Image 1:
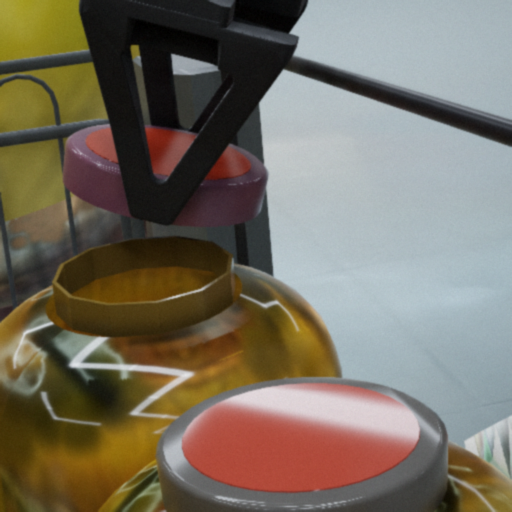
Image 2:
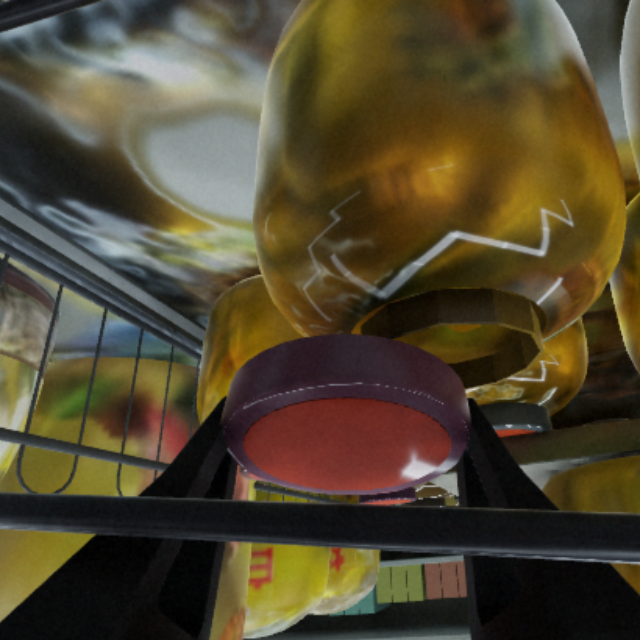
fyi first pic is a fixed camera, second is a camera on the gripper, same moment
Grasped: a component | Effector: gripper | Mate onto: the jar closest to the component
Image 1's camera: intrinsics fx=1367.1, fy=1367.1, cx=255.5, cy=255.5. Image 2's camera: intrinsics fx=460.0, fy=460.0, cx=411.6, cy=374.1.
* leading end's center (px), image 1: (162, 191)
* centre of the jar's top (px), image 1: (143, 268)
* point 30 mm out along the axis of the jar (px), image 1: (134, 185)
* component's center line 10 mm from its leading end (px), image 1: (166, 165)
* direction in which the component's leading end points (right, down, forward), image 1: [-0.18, 0.93, 0.33]
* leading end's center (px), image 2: (351, 408)
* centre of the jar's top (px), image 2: (452, 363)
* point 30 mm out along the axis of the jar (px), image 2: (462, 450)
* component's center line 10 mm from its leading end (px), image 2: (350, 437)
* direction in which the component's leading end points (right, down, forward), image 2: [-0.05, -0.81, 0.58]
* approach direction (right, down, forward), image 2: [-0.08, -0.93, 0.36]
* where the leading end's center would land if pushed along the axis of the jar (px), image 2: (349, 362)
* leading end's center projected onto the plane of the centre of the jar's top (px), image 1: (166, 232)
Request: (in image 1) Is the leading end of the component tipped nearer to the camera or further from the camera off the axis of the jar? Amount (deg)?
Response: 0 degrees
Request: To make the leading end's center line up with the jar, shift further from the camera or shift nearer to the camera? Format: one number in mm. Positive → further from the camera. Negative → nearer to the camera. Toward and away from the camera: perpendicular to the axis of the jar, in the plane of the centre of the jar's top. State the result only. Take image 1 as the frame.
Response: -33.5
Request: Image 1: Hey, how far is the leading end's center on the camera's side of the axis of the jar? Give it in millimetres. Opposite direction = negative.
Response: -33.5
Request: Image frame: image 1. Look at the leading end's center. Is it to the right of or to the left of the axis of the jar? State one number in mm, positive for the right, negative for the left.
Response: 9.6
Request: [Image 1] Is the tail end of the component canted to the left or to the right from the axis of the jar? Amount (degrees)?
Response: 14 degrees right
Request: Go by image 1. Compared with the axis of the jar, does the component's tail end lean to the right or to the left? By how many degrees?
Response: 14 degrees right
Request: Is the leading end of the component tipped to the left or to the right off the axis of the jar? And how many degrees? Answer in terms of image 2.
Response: 1 degree right
